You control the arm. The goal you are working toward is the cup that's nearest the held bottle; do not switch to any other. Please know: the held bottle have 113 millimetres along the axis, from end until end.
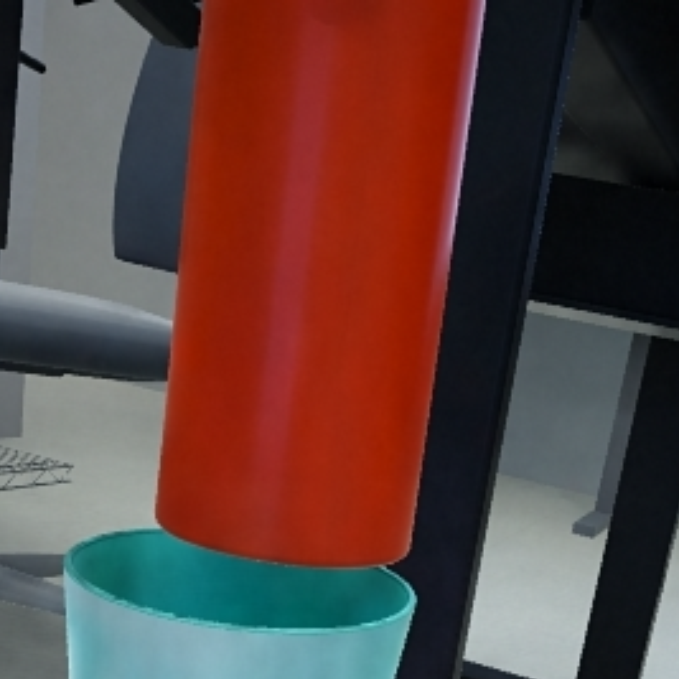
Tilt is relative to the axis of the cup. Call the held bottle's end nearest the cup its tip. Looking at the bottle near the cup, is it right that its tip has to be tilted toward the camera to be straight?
No
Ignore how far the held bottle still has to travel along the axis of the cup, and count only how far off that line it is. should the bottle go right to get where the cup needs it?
no
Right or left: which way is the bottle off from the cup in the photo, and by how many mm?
Right, 4.3 mm
